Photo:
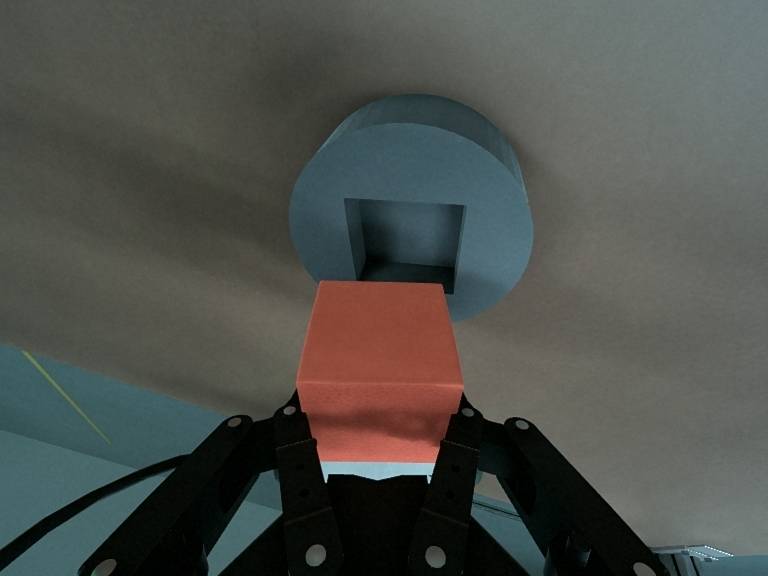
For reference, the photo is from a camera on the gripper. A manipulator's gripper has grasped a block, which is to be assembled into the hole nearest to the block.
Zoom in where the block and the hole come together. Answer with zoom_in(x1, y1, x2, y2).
zoom_in(200, 100, 600, 500)
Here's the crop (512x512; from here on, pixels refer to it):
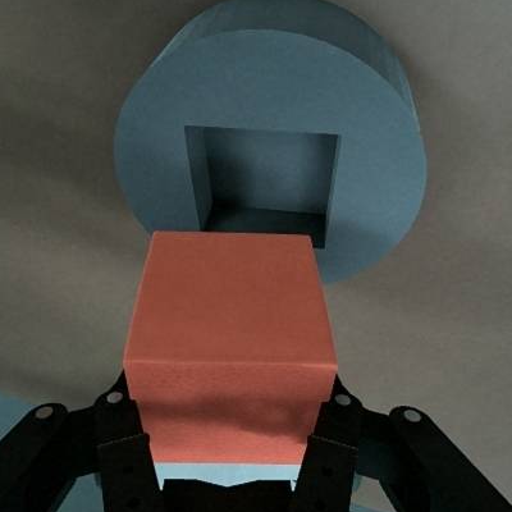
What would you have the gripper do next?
Tilt the block's tail end 9.3° left and 8.1° to the far side, pivoting on its leading end. Roll it 3.4° counterclockwise, as seen from its tail end. Shift the block 3 mm right and 29 mm to the near side. Then guide it straight in.
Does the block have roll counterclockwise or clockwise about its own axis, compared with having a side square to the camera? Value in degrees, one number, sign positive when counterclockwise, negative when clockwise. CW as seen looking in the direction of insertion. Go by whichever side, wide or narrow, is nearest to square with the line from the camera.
-0.5
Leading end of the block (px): (230, 288)
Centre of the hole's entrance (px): (260, 192)
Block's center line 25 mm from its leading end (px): (230, 333)
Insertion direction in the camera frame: [0.19, -0.69, 0.70]
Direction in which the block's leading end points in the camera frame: [0.00, -0.62, 0.79]
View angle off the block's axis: 44.6°
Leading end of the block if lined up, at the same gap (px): (248, 244)
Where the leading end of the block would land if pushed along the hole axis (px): (243, 236)
